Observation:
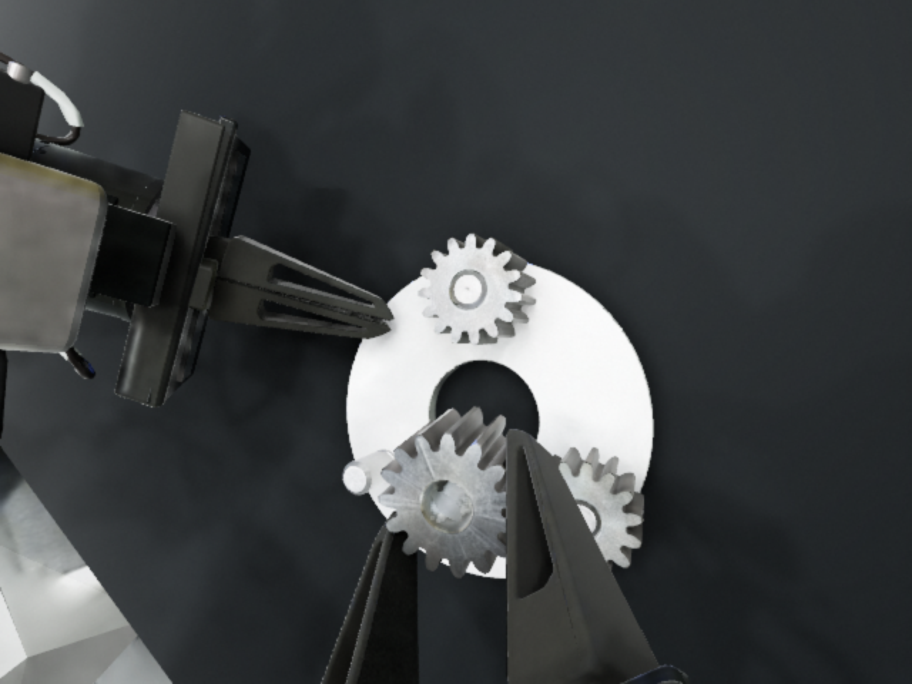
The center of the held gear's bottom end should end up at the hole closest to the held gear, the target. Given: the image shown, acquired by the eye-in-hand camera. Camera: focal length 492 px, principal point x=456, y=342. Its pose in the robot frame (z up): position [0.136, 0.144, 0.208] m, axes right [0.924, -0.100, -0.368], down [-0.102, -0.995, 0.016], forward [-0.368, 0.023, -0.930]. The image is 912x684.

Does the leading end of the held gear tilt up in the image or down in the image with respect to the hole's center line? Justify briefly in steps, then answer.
Leading end at x=474, y=469
20 mm back along its center line: x=453, y=496
If it were straight, that would be at x=451, y=487
The difference has a component of 9.3 px down in the image
At about 3.48 px/mm, that's 9.3 / 3.48 = 2.7 mm
Its back end leans asin(2.7 / 20) = 8° that way, so its leading end points up in the image
=> up

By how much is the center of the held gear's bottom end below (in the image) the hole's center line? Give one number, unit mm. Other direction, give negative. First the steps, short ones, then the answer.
Leading end at x=474, y=469, hole at x=481, y=418
Gap along the axis ≈ 50.2 mm
Pushed straight in, it lands at x=514, y=438
Its miss has a component of 17.9 px down in the image
Scale that way ≈ 2.35 px/mm
Offset = 17.9 / 2.35 = 7.6 mm
=> +7.6

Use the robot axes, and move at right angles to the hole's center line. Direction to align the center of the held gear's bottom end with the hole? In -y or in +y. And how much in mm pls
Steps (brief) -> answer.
Move right ≈ -14.6 mm, along [0.99, -0.11, 0.00]
Move down in the image ≈ -7.6 mm, along [-0.11, -0.99, 0.00]
y: -14.6 × -0.11 + -7.6 × -0.99 = 9.1 mm
=> +y, 9.1 mm

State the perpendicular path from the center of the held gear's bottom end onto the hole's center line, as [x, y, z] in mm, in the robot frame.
[-13.7, 9.1, 0.0]

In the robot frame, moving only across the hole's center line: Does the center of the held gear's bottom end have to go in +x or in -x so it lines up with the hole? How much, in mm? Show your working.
Move right ≈ -14.6 mm, along [0.99, -0.11, 0.00]
Move down in the image ≈ -7.6 mm, along [-0.11, -0.99, 0.00]
x: -14.6 × 0.99 + -7.6 × -0.11 = -13.6 mm
=> -x, 13.6 mm

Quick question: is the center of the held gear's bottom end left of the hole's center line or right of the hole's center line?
right

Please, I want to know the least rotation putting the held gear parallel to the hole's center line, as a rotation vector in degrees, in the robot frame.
[-8, -1, 0]
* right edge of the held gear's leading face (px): x=539, y=475
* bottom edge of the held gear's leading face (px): x=477, y=530
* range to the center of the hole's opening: 21.4 cm
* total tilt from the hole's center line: 8°
